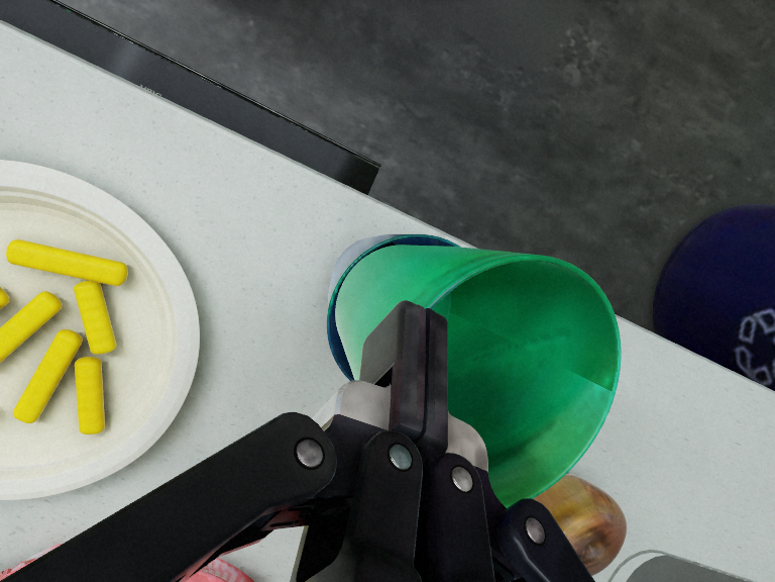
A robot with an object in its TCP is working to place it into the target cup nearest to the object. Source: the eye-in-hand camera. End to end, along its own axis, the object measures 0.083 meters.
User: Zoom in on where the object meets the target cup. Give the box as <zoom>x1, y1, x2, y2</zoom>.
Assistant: <zoom>170, 90, 590, 510</zoom>
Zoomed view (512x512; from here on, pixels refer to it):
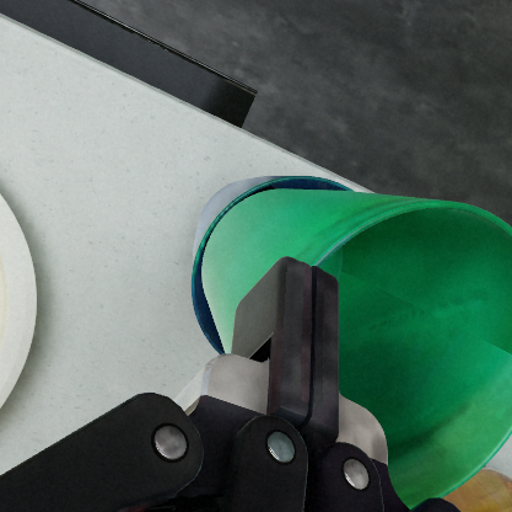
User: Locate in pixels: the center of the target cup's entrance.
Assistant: (297, 281)
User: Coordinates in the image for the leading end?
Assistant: (274, 264)
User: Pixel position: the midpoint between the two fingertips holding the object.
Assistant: (287, 292)
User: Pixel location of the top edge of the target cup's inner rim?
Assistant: (298, 179)
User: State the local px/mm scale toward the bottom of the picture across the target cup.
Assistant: 2.6
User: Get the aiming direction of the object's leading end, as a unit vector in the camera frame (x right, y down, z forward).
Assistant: [-0.38, -0.27, 0.88]
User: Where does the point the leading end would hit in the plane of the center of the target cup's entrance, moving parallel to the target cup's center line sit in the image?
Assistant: (260, 248)
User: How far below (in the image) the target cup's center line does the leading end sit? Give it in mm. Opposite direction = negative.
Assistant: -13.7
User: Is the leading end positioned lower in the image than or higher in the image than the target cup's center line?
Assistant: higher
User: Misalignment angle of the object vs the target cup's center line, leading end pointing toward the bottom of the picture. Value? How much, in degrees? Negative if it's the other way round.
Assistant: -2
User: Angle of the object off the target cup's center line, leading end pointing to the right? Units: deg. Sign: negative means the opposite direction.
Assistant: -9
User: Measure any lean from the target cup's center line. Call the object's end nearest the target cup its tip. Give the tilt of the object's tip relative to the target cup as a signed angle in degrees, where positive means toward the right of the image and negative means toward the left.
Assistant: -9°
